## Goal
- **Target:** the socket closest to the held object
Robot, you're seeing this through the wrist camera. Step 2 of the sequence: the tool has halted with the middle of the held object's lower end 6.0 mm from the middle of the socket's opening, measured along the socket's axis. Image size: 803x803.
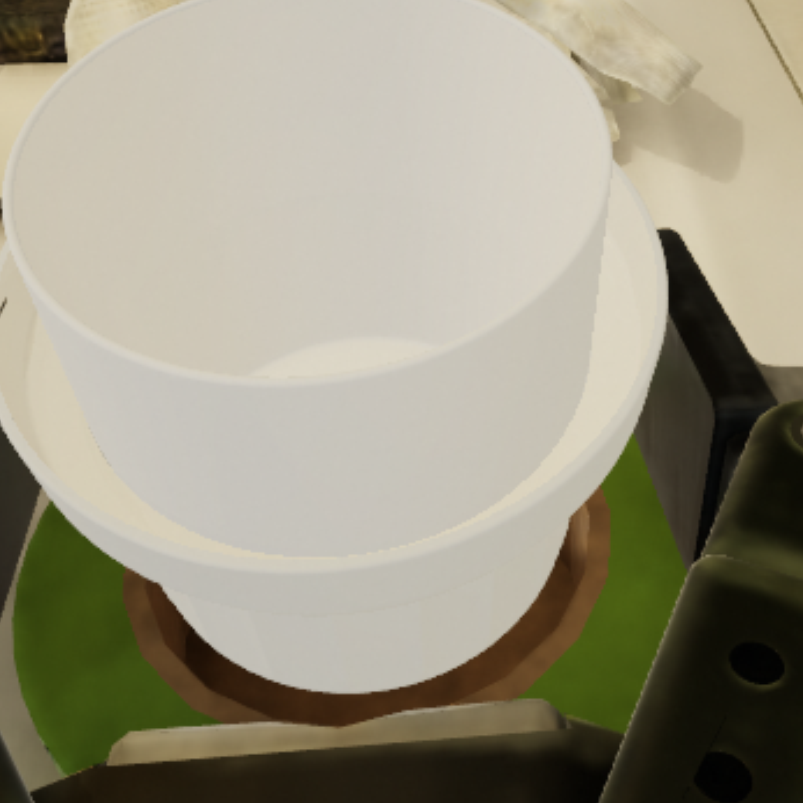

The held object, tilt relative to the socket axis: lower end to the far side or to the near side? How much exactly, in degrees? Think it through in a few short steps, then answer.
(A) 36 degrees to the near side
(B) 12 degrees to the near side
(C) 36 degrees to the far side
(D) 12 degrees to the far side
Lower end at (361, 496)
50 mm back along its center line: (326, 253)
If it were straight, that would be at (311, 193)
The difference has a component of 52.1 px to the near side
At about 4.86 px/mm, that's 52.1 / 4.86 = 10.7 mm
Its back end leans asin(10.7 / 50) = 12° that way, so its lower end points to the far side
So: D
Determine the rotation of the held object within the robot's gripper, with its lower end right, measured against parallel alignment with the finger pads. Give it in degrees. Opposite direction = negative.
2
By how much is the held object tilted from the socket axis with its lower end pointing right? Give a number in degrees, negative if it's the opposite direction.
-1
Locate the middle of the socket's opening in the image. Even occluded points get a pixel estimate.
(367, 525)
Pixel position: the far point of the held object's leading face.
(336, 341)
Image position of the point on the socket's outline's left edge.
(144, 566)
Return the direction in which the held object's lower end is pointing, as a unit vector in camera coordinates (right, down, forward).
[0.02, 0.65, 0.76]
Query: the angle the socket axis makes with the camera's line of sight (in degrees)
42
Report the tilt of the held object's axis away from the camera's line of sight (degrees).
31
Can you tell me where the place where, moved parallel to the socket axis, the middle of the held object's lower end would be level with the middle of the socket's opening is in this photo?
(366, 525)
